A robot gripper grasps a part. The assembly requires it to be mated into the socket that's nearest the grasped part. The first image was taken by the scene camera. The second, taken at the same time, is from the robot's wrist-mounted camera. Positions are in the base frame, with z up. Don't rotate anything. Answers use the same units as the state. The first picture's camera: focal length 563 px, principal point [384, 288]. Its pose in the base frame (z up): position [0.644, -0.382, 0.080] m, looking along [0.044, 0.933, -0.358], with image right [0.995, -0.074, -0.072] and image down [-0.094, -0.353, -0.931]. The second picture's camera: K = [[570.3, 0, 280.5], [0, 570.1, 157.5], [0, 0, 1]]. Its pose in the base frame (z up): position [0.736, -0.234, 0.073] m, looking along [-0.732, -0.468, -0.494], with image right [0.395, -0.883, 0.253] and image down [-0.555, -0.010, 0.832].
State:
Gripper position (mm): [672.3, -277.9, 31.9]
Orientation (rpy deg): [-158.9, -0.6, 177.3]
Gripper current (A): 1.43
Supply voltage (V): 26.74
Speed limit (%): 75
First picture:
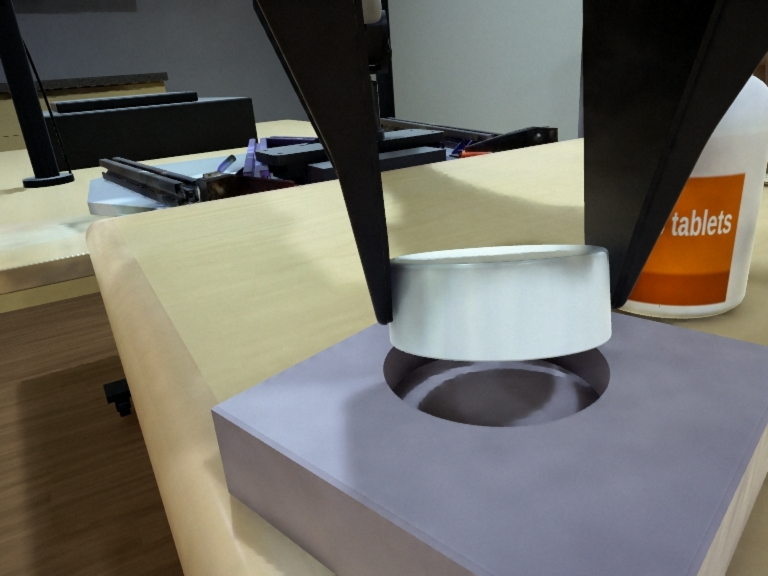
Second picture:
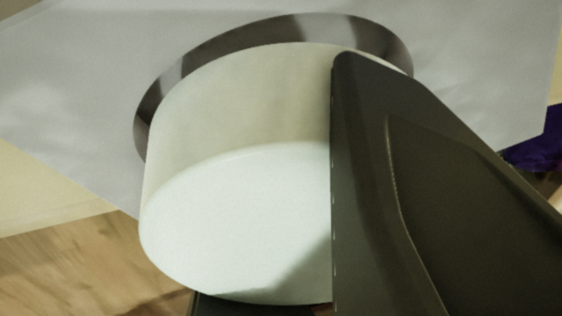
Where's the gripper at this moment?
[672.3, -277.9, 31.9]

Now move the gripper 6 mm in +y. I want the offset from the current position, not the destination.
[0.0, 6.0, 0.0]

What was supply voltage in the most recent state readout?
26.74 V
